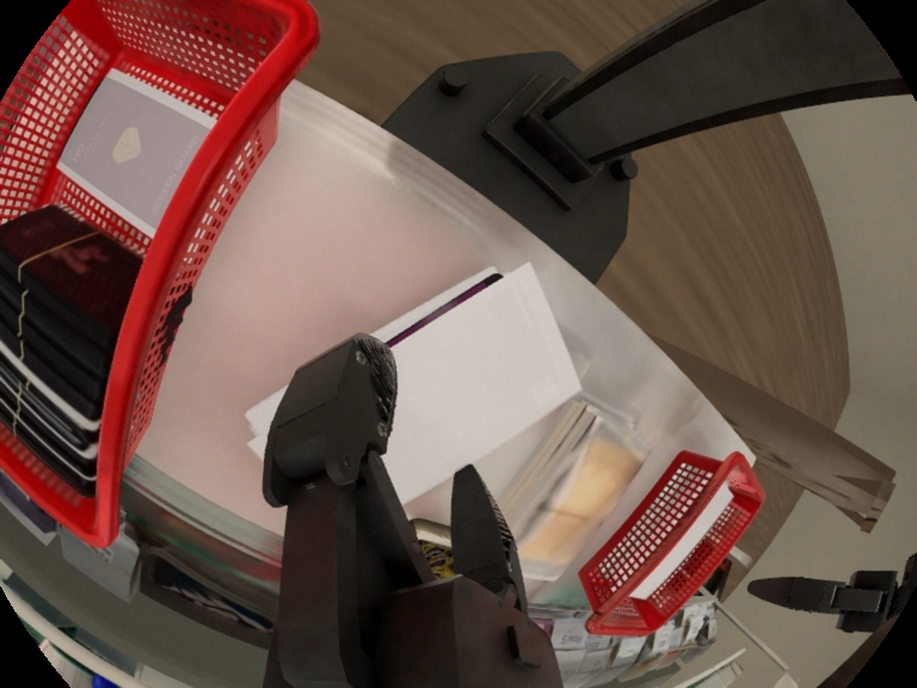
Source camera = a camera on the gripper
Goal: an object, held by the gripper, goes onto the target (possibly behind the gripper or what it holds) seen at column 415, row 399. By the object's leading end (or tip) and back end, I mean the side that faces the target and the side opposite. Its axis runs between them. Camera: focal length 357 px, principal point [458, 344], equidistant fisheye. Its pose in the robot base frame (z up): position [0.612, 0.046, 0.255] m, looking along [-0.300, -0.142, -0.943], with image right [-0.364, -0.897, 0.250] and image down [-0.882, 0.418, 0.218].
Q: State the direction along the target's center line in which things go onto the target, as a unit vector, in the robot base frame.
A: [0.00, 0.00, -1.00]
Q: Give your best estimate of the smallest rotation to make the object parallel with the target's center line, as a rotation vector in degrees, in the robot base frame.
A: [1, 7, 0]
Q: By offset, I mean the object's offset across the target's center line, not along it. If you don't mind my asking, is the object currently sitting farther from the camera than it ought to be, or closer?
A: farther
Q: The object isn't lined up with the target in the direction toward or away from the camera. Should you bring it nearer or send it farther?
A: Nearer
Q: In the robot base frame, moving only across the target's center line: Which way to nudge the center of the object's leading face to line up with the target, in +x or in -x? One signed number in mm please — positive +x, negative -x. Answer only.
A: +4.9
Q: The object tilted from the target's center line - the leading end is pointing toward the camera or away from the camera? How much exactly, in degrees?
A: Toward, 7°
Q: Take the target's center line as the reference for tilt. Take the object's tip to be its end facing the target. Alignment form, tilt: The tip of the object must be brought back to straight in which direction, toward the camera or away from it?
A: The tip must be brought back 7° away from the camera.
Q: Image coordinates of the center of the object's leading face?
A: [424, 418]
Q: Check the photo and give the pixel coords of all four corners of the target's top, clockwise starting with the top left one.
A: [268, 422], [500, 268], [554, 372], [346, 508]
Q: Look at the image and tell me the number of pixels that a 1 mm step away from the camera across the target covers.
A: 1.6
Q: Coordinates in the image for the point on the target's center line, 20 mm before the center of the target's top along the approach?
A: [421, 413]
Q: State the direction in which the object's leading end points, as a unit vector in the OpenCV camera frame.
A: [-0.28, -0.33, 0.90]
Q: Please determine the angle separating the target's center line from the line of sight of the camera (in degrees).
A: 23°
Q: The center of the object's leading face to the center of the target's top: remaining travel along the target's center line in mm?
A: 18.0 mm
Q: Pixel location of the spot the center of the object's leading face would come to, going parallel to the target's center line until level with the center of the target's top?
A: [419, 406]
